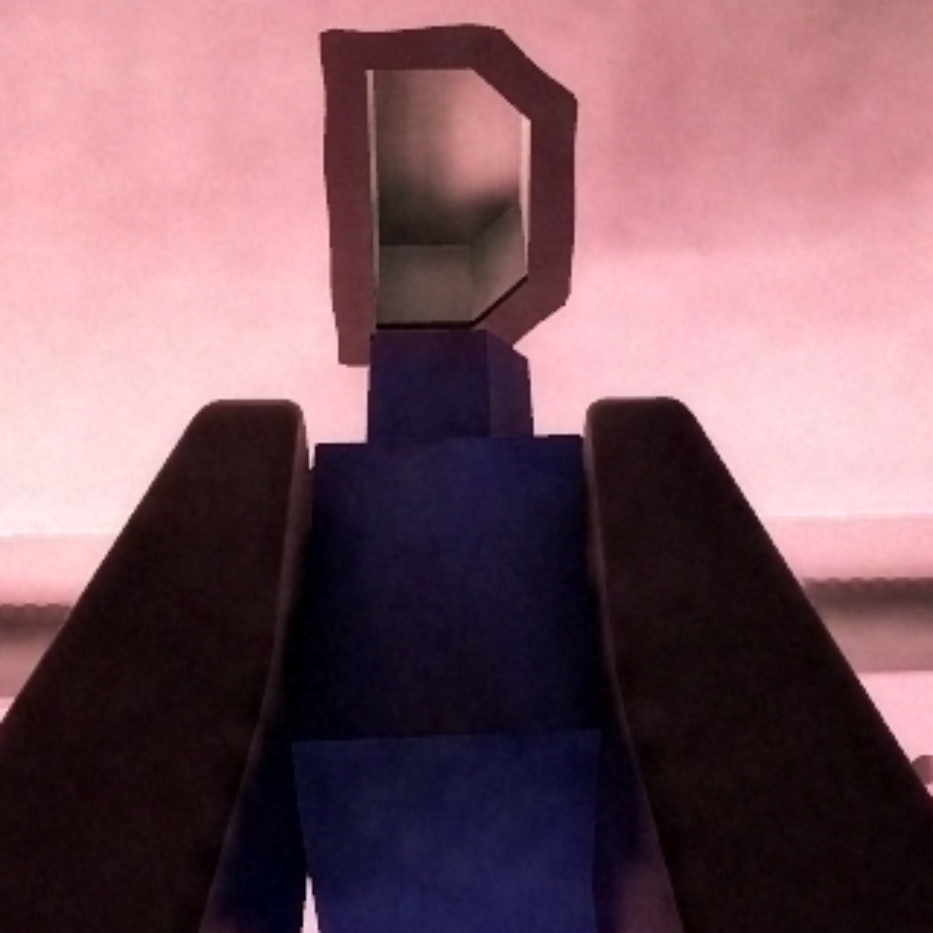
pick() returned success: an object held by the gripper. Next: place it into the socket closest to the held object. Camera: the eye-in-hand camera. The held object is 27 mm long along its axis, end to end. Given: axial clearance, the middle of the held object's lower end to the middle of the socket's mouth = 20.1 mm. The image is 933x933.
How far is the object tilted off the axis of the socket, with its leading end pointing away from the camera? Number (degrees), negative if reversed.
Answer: -7

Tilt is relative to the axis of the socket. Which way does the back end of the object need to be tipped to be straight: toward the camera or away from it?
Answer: The back end needs to be tipped toward the camera.

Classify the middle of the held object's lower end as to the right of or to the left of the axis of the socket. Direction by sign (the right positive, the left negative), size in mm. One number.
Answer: -0.1

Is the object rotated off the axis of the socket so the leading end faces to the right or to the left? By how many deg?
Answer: 1° right

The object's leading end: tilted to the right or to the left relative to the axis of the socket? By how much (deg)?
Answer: 1° right

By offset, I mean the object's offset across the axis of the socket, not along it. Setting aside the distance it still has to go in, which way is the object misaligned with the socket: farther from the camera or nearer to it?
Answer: Farther

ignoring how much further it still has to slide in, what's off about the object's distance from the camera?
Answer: it's too far

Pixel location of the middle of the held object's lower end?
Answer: (455, 451)

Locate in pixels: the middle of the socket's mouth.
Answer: (450, 204)

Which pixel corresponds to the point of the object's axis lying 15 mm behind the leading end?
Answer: (457, 673)

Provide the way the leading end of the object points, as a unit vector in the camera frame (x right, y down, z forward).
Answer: [-0.04, -0.60, 0.80]

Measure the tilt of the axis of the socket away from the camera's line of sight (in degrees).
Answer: 28

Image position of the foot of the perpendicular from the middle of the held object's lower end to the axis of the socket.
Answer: (456, 383)

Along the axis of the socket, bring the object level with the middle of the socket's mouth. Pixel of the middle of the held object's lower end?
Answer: (450, 264)

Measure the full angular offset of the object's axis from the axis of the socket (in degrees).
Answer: 8
